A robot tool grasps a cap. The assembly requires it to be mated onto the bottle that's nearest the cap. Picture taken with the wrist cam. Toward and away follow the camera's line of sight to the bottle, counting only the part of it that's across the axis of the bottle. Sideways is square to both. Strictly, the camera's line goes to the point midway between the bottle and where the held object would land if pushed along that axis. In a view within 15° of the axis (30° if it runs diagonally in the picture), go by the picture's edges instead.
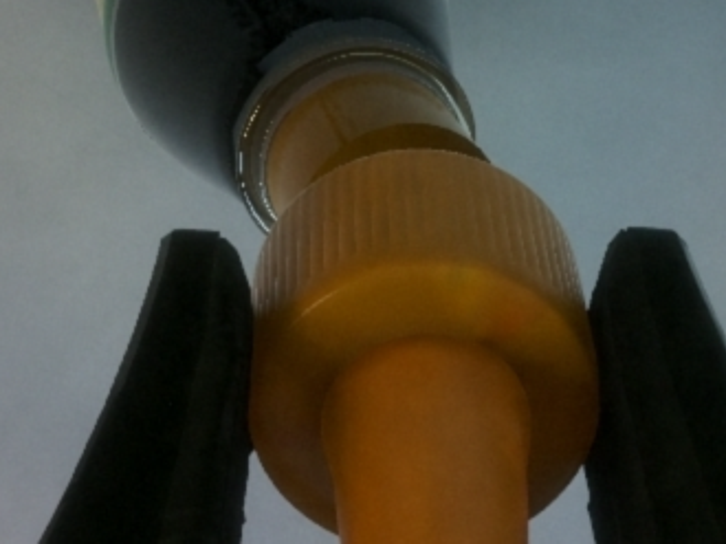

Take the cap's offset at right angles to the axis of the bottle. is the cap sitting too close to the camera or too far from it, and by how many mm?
too close to the camera, 7 mm
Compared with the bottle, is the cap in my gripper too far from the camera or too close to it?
It's too close to the camera.
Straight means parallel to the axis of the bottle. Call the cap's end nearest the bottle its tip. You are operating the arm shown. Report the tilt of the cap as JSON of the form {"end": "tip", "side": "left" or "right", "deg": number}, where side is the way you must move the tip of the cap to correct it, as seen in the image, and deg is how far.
{"end": "tip", "side": "left", "deg": 12.7}
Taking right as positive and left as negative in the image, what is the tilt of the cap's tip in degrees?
12.7°
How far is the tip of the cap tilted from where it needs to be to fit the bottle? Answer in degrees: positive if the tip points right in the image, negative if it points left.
+12.7°
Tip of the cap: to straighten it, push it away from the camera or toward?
Toward
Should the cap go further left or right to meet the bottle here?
right
